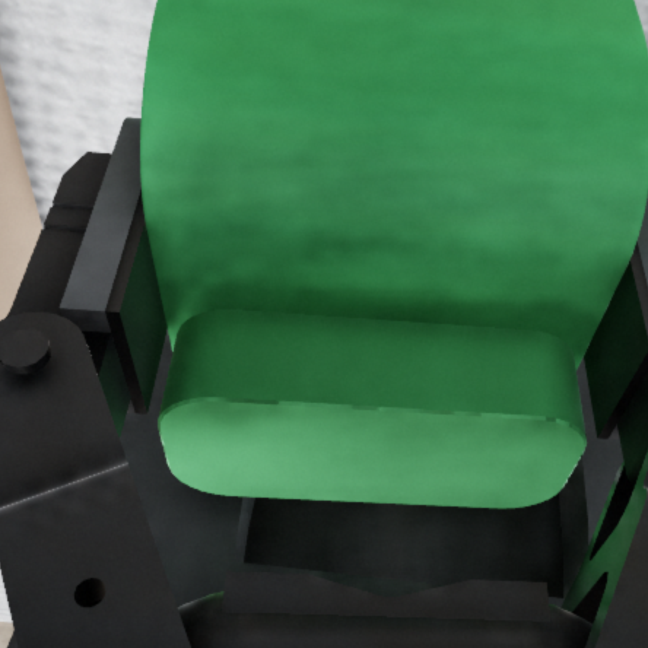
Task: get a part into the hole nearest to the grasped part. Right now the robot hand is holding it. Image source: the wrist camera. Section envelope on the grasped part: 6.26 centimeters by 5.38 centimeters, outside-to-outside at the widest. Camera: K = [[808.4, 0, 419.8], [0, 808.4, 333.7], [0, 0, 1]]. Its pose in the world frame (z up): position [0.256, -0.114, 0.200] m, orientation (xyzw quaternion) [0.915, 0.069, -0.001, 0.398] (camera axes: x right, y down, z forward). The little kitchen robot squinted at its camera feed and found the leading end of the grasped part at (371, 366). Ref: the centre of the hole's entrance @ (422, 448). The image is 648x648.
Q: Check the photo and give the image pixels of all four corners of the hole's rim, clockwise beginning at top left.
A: (282, 325), (573, 362), (596, 602), (226, 560)
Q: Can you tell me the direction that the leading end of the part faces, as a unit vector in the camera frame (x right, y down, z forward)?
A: [-0.12, 0.60, 0.79]
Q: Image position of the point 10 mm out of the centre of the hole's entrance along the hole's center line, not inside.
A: (429, 417)
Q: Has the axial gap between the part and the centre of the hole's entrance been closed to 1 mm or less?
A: no
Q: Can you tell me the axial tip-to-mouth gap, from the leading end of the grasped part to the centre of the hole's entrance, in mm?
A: 16.9 mm
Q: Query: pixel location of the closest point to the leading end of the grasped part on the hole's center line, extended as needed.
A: (434, 394)
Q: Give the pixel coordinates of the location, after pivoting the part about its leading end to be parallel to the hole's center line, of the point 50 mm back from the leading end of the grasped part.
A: (402, 128)
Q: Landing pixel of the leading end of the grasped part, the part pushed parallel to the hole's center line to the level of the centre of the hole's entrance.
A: (364, 421)
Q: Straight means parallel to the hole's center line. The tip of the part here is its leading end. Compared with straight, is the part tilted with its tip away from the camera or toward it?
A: It's tilted with its tip away from the camera.
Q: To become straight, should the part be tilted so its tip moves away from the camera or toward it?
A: It should be tilted so its tip moves toward the camera.
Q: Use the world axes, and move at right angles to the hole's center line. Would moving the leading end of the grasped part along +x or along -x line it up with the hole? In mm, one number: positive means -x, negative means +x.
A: -11.6
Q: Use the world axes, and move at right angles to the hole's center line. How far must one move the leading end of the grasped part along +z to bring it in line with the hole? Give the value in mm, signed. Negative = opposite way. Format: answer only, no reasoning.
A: 4.8
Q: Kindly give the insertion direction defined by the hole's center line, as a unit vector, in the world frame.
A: [0.00, -1.00, 0.00]
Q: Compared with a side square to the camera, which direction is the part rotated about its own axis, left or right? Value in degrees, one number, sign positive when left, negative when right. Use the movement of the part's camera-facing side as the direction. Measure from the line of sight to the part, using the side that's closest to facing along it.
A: -4
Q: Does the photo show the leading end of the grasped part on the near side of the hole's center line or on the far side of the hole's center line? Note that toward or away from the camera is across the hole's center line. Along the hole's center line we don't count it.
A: far side
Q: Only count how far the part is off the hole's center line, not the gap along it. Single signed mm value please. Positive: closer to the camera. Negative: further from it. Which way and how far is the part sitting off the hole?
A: -4.1
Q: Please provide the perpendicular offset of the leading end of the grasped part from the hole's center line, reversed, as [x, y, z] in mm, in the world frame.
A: [11.6, 0.0, 4.8]
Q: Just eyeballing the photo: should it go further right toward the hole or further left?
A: It should go further right.
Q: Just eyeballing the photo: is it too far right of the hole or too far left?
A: It's too far left.
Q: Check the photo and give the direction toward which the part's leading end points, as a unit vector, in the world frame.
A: [0.00, -1.00, -0.09]
